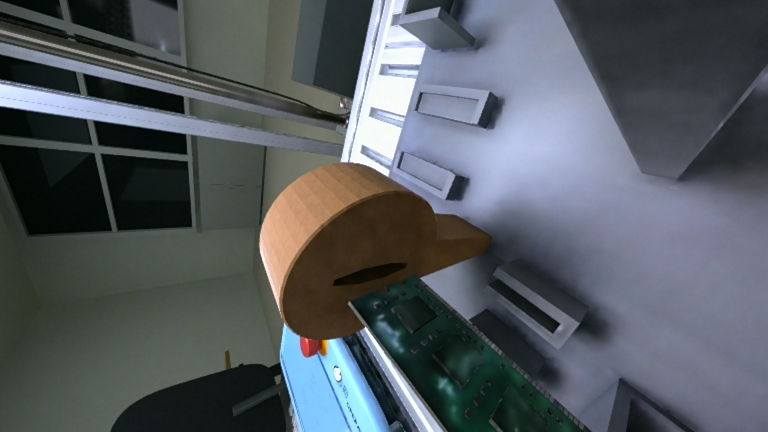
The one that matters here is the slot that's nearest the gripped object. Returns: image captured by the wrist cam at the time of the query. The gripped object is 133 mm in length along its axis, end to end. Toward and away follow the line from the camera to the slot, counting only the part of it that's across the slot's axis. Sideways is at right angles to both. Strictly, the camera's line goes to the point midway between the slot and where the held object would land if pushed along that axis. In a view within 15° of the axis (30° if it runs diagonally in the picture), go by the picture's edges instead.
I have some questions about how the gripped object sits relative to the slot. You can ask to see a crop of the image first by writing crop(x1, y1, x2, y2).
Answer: crop(240, 122, 550, 432)
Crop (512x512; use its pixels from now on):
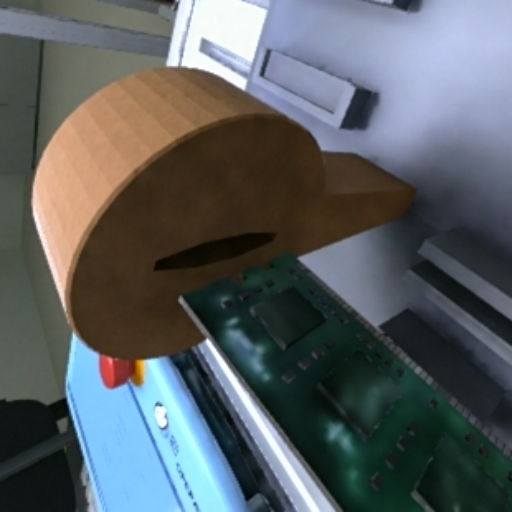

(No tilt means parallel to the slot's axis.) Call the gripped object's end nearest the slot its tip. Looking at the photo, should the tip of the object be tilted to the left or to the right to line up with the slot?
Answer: To the right.

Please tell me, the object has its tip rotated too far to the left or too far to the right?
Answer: Too far to the left.

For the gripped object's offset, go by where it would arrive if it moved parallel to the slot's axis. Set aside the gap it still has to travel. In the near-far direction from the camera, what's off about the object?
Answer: It's too near the camera.

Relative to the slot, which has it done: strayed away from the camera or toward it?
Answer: toward

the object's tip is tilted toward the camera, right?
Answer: yes

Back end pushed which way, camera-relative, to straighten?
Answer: Toward the camera.

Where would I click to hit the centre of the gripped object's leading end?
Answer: (241, 272)

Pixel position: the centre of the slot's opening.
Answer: (222, 249)

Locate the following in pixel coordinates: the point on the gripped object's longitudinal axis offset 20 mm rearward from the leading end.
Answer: (320, 355)

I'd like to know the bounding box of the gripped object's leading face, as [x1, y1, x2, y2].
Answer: [178, 250, 288, 300]

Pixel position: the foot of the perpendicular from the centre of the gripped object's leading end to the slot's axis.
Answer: (247, 278)

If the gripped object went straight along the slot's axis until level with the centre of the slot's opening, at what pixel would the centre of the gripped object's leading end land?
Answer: (216, 243)

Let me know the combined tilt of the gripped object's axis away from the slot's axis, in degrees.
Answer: 5.3
